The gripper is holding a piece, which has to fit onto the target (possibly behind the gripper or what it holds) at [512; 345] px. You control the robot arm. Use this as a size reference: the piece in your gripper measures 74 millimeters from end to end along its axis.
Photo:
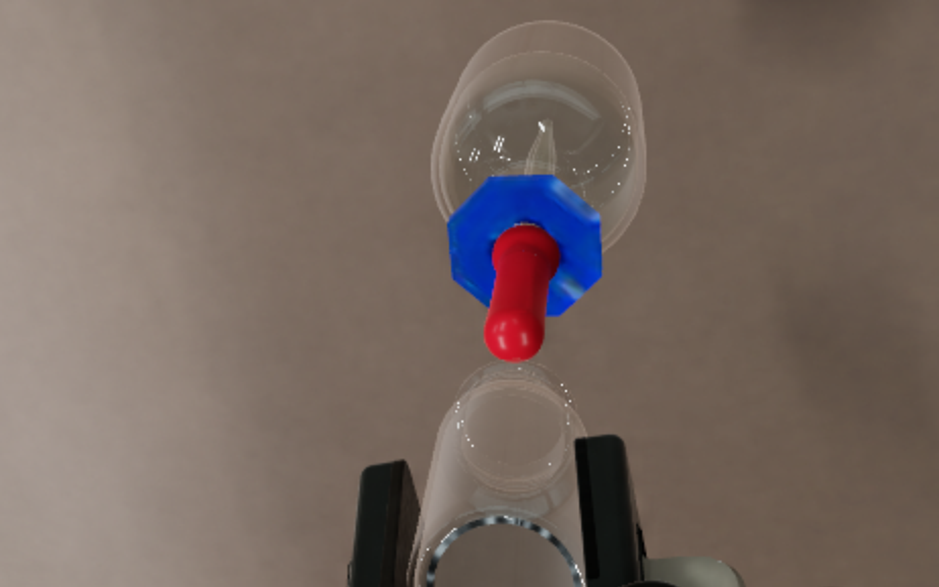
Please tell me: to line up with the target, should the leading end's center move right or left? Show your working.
Leading end at x=514, y=417, target at x=512, y=345
Gap along the axis ≈ 30.0 mm
Pushed straight on, it lands at x=525, y=338
Its miss has a component of 12.6 px right
Scale that way ≈ 4.87 px/mm
Offset = 12.6 / 4.87 = 2.6 mm
=> left
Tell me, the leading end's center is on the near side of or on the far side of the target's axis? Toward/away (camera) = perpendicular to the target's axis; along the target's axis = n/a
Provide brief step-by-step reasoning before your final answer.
Leading end at x=514, y=417, target at x=512, y=345
Gap along the axis ≈ 30.0 mm
Pushed straight on, it lands at x=525, y=338
Its miss has a component of 9.2 px to the near side
Scale that way ≈ 4.2 px/mm
Offset = 9.2 / 4.2 = 2.2 mm
=> near side
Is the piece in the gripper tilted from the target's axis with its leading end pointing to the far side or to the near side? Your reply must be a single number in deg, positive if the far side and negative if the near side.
13
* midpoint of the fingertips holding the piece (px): x=502, y=504
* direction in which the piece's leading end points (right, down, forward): [0.13, -0.17, 0.98]
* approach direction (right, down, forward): [0.18, -0.39, 0.90]
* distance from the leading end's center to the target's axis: 3.4 mm
